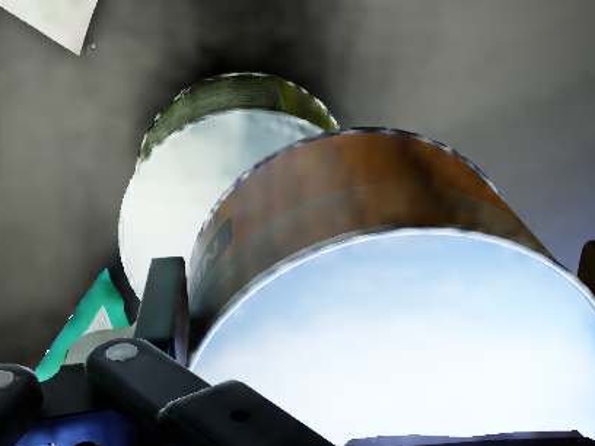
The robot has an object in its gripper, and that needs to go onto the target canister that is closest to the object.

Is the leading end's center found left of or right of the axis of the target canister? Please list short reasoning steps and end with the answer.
Leading end at (350, 291), target canister at (247, 241)
Gap along the axis ≈ 55.9 mm
Pushed straight on, it lands at (324, 216)
Its miss has a component of 80.7 px right
Scale that way ≈ 3.09 px/mm
Offset = 80.7 / 3.09 = 26.1 mm
Answer: right
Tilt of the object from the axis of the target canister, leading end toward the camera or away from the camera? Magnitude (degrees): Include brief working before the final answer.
Leading end at (350, 291)
50 mm back along its center line: (384, 401)
If it were straight, that would be at (386, 397)
The difference has a component of 3.7 px away from the camera
At about 4.02 px/mm, that's 3.7 / 4.02 = 0.9 mm
Its back end leans asin(0.9 / 50) = 1° that way, so its leading end points toward the camera
Answer: toward, 1°
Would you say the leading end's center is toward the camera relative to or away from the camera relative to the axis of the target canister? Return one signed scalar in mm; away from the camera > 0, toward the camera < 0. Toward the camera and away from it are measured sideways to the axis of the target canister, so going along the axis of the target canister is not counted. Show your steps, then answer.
Leading end at (350, 291), target canister at (247, 241)
Gap along the axis ≈ 55.9 mm
Pushed straight on, it lands at (324, 216)
Its miss has a component of 7.5 px toward the camera
Scale that way ≈ 2.87 px/mm
Offset = 7.5 / 2.87 = 2.6 mm
Answer: -2.6
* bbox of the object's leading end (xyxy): [186, 126, 518, 423]
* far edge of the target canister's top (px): (273, 351)
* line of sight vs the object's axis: 28°
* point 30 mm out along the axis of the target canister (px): (251, 279)
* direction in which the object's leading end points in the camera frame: [0.02, -0.52, 0.86]
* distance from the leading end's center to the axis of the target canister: 26.2 mm
